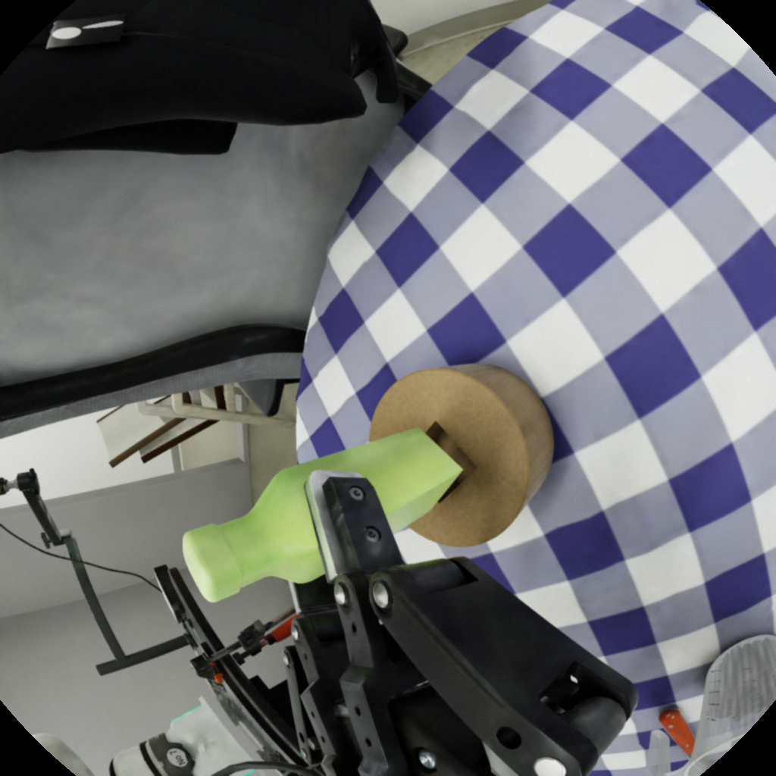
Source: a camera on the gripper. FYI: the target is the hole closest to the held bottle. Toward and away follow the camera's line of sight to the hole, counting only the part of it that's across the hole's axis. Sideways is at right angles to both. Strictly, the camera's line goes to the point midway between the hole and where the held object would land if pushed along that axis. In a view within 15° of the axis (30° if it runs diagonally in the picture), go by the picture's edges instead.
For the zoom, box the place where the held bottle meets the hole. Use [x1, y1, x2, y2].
[210, 290, 580, 660]
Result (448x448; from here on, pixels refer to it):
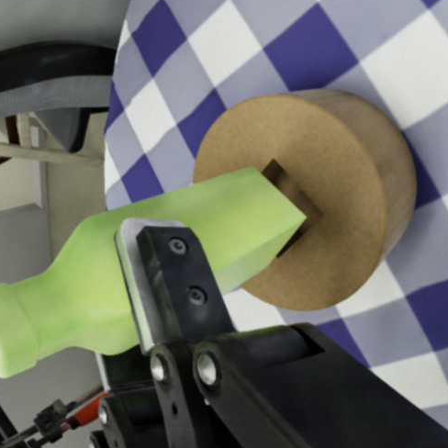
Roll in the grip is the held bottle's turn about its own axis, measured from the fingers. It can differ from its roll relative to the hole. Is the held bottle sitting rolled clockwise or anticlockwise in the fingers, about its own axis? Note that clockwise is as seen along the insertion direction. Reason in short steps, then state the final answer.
Across its leading end, its midline runs from (239, 192) to (288, 241)
Square in the fingers, that would run from (240, 190) to (287, 242)
So it's rolled about 3° anticlockwise
So: Anticlockwise
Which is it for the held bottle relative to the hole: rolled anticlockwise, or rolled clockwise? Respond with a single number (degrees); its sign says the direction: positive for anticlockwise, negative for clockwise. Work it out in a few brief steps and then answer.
Across its leading end, its midline runs from (239, 192) to (288, 241)
Matched to the hole, that would run from (240, 189) to (286, 243)
So it's rolled about 6° anticlockwise
So: 6
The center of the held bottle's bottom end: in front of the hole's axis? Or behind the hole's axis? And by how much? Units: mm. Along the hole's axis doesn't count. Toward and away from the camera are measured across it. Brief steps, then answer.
Leading end at (263, 216), hole at (276, 209)
Gap along the axis ≈ 13.2 mm
Pushed straight in, it lands at (279, 207)
Its miss has a component of 4.5 px toward the viewer
Scale that way ≈ 1.81 px/mm
Offset = 4.5 / 1.81 = 2.5 mm
So: In front, 2.5 mm
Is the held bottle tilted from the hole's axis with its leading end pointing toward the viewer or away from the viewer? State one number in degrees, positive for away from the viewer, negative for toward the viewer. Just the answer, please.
0
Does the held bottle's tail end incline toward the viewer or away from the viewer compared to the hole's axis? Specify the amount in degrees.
0 deg
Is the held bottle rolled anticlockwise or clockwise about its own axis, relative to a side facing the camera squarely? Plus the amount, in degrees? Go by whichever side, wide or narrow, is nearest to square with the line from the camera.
Anticlockwise, 21 deg
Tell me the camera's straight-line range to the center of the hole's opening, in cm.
18.7 cm
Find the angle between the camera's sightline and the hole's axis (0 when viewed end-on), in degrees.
37 deg
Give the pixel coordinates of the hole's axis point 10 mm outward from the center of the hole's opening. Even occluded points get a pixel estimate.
(263, 216)
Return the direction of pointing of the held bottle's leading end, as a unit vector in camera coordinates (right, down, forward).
[0.64, -0.11, 0.76]
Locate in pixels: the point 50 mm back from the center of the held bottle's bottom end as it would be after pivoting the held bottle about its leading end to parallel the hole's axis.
(178, 258)
